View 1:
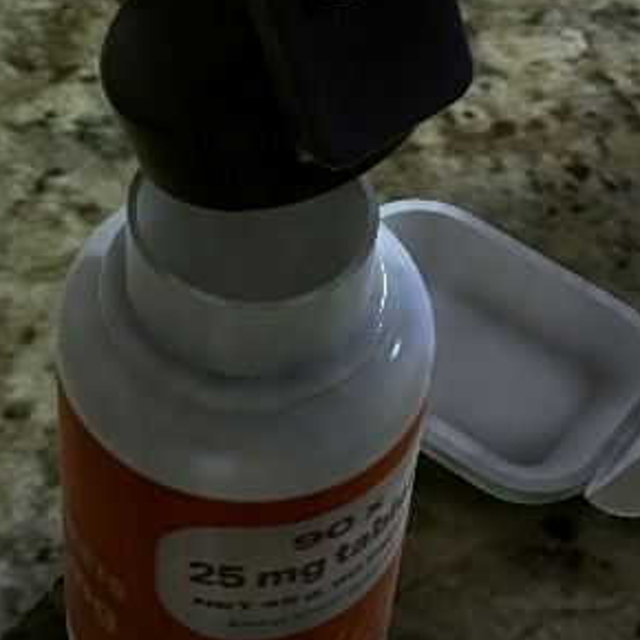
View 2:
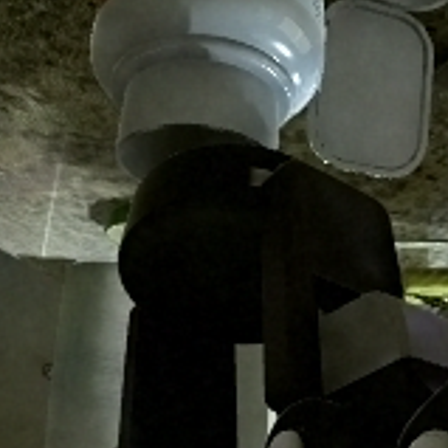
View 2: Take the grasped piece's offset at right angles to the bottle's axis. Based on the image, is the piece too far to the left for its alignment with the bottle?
No
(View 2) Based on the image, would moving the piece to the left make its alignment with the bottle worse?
No
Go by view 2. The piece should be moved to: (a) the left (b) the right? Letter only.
a
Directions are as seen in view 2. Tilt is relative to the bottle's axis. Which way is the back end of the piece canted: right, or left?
It's canted left.
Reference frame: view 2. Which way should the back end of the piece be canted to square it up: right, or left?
It should be canted right.
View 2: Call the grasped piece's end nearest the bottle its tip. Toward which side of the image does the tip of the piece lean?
Right
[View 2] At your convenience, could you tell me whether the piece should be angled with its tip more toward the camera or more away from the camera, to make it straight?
Toward
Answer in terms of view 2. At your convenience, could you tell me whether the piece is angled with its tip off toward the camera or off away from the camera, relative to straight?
Away
